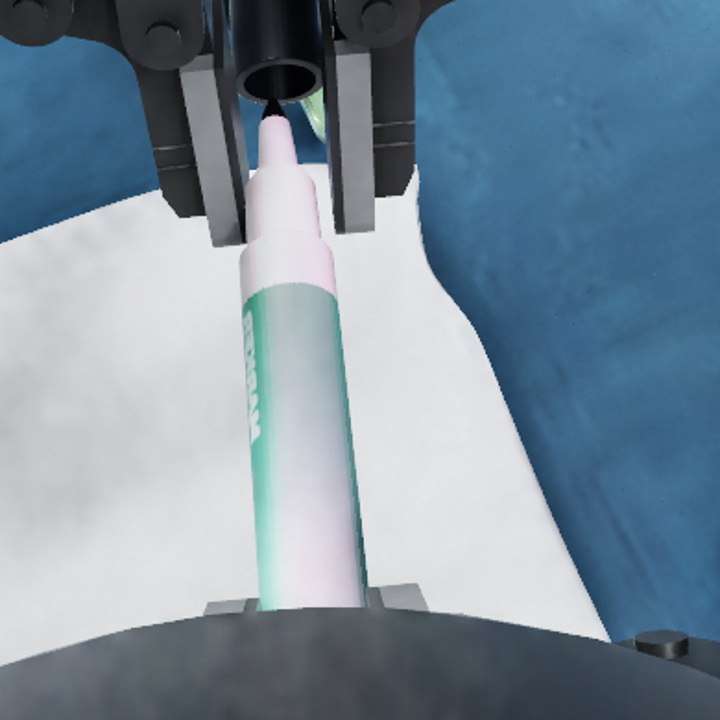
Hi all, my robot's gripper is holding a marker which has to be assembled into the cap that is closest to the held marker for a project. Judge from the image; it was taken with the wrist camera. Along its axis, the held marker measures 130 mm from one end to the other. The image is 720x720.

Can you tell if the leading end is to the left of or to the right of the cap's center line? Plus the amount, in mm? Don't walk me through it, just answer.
Left, 1.5 mm

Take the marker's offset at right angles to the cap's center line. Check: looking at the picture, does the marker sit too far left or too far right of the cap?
Too far left

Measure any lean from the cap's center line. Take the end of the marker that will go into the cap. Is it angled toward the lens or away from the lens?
Away from the lens

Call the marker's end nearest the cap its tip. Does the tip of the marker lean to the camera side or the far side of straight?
It leans to the far side, by 15°.

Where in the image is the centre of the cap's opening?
[279, 82]

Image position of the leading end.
[272, 100]

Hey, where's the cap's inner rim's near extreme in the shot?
[278, 64]

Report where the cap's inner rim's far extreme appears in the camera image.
[281, 100]

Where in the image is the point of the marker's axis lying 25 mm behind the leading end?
[282, 214]

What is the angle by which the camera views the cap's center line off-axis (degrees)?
61 degrees

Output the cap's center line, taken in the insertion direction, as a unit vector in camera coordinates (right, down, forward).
[-0.07, -0.95, 0.32]

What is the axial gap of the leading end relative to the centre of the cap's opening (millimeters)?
3.0 mm

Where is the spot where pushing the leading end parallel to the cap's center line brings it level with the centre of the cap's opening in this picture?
[271, 84]

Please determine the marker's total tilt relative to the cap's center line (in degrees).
15 degrees

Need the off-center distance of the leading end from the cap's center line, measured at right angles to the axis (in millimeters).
1.6 mm
